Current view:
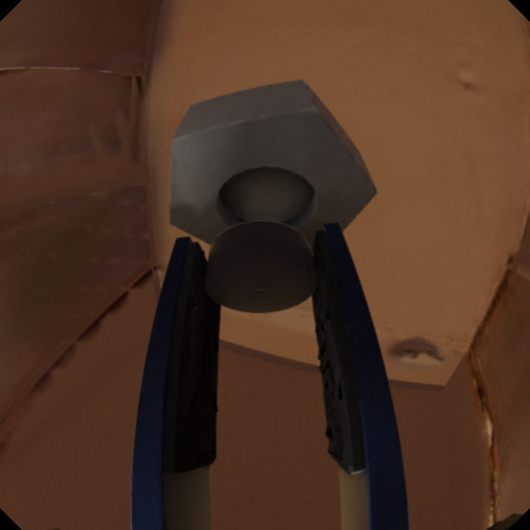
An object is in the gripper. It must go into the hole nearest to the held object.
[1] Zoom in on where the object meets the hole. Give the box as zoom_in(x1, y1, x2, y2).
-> zoom_in(170, 110, 410, 350)
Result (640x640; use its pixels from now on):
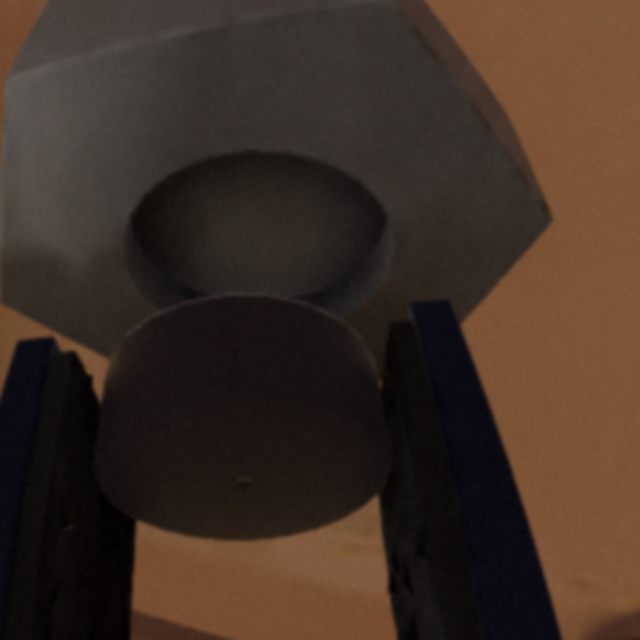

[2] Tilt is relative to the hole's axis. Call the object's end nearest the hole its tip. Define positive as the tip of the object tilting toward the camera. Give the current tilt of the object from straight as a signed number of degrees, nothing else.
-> -5

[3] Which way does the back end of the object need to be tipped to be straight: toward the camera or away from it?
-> The back end needs to be tipped away from the camera.

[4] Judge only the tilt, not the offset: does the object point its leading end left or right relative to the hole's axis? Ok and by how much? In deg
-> Left, 2 degrees

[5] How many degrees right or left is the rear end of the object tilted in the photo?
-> 2° right.
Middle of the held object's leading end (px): [241, 388]
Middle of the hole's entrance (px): [258, 258]
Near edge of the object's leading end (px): [239, 290]
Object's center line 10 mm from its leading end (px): [243, 473]
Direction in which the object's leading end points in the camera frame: [-0.03, -0.82, 0.57]
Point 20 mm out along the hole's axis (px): [260, 402]

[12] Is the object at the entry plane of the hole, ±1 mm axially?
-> No
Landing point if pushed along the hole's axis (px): [242, 257]
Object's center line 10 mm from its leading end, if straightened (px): [240, 478]
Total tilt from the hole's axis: 5 degrees
